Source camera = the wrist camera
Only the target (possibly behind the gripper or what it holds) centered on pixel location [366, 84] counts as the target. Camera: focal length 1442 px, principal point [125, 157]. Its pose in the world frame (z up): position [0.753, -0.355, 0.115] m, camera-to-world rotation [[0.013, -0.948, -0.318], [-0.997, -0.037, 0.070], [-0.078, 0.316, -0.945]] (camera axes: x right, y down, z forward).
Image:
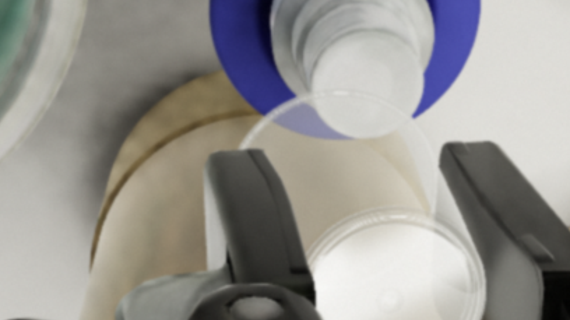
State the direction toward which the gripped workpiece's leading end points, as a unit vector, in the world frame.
[0.01, 0.13, -0.99]
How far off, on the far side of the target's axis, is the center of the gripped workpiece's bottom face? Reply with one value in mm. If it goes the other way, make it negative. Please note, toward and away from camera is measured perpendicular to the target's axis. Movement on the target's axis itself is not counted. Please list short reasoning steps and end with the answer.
Leading end at [332, 191], target at [366, 84]
Gap along the axis ≈ 39.2 mm
Pushed straight on, it lands at [317, 104]
Its miss has a component of 8.2 px away from the camera
Scale that way ≈ 6.27 px/mm
Offset = 8.2 / 6.27 = 1.3 mm
Answer: 1.3
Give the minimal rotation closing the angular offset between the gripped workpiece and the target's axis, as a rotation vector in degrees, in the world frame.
[-7, 1, 0]
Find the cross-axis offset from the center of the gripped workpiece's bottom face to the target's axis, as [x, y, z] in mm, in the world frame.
[3.4, -7.2, 0.0]
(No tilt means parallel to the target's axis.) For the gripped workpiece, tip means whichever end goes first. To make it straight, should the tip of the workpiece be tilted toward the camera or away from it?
The tip should be tilted 3° away from the camera.
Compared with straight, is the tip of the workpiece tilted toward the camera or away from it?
The tip is tilted 3° toward the camera.
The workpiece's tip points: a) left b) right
a
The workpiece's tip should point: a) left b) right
b
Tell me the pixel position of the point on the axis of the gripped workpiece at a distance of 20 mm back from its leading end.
[364, 252]
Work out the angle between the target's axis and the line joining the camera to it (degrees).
16
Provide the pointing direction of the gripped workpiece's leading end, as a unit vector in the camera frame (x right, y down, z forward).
[-0.05, -0.33, 0.94]
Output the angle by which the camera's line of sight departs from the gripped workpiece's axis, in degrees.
23
